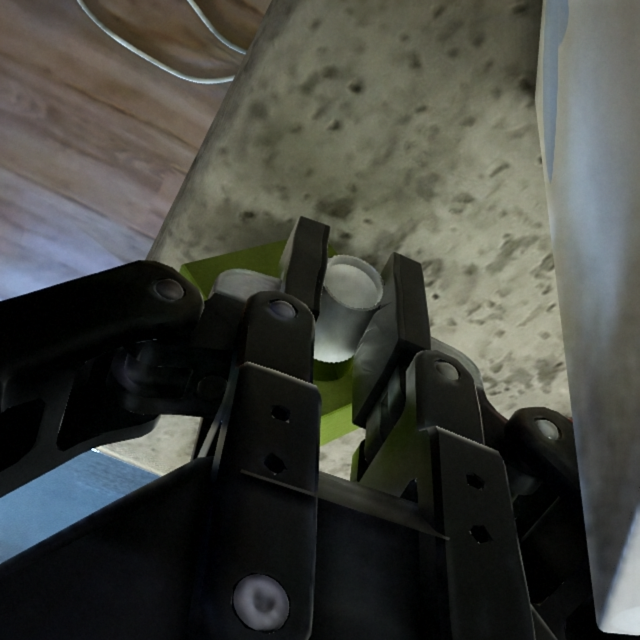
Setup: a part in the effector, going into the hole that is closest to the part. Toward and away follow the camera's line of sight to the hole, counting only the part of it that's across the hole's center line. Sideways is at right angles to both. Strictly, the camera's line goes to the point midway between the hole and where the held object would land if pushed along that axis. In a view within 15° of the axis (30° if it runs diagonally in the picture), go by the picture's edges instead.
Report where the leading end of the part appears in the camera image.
[322, 330]
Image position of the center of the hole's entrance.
[314, 346]
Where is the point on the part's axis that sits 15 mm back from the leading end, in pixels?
[347, 290]
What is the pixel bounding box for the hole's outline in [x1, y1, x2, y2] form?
[274, 313, 354, 381]
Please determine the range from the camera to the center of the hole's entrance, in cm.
17.2 cm
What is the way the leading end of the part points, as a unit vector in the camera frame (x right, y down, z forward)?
[-0.34, 0.56, 0.75]
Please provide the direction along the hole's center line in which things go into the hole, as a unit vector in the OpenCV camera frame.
[-0.34, 0.62, 0.71]
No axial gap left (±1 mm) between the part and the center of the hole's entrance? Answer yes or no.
No
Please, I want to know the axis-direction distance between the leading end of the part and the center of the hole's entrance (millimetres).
8.9 mm
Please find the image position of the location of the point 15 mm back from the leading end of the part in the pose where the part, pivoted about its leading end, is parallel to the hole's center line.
[347, 287]
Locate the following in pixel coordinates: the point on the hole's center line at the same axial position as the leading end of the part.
[328, 323]
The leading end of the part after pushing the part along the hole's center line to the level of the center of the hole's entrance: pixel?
[309, 353]
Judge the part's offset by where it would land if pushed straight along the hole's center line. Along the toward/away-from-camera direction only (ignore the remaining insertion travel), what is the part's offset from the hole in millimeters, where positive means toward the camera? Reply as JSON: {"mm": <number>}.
{"mm": 2.6}
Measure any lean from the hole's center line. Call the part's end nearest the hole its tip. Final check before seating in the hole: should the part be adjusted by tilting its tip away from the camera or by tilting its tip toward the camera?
It should be adjusted by tilting its tip 4° toward the camera.
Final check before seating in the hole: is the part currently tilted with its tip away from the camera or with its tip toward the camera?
It is tilted with its tip 4° away from the camera.
